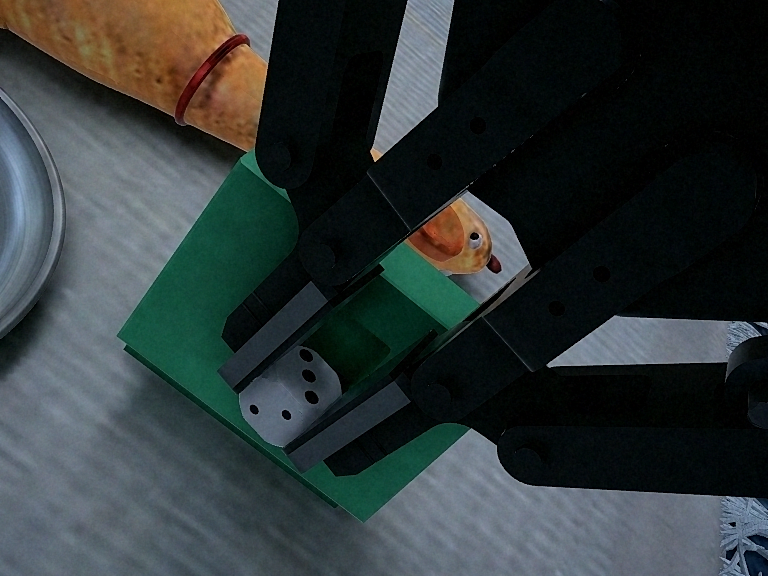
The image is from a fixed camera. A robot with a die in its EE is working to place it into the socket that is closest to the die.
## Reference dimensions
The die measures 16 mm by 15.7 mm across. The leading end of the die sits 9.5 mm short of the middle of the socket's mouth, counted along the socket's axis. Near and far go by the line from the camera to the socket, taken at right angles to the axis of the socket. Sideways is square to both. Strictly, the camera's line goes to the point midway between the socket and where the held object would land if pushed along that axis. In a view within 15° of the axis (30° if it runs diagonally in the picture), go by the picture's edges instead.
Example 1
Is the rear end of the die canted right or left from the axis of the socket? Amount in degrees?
15° left

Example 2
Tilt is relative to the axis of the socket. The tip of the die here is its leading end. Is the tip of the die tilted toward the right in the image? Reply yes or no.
yes

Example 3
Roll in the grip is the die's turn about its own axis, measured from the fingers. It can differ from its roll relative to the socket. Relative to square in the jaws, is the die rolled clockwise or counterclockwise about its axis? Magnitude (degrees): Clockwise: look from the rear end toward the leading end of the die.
7° counterclockwise

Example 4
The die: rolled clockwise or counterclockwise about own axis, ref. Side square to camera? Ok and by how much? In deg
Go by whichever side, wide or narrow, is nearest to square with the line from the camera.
7° counterclockwise

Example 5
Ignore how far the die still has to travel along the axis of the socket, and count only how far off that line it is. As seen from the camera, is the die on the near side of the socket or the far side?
far
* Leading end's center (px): x=310, y=380
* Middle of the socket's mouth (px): x=331, y=349
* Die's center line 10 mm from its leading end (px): x=285, y=399
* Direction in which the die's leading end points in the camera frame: [0.45, -0.32, 0.83]
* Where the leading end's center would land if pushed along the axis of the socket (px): x=321, y=359
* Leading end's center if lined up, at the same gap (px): x=320, y=370
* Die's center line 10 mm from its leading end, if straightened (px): x=296, y=404
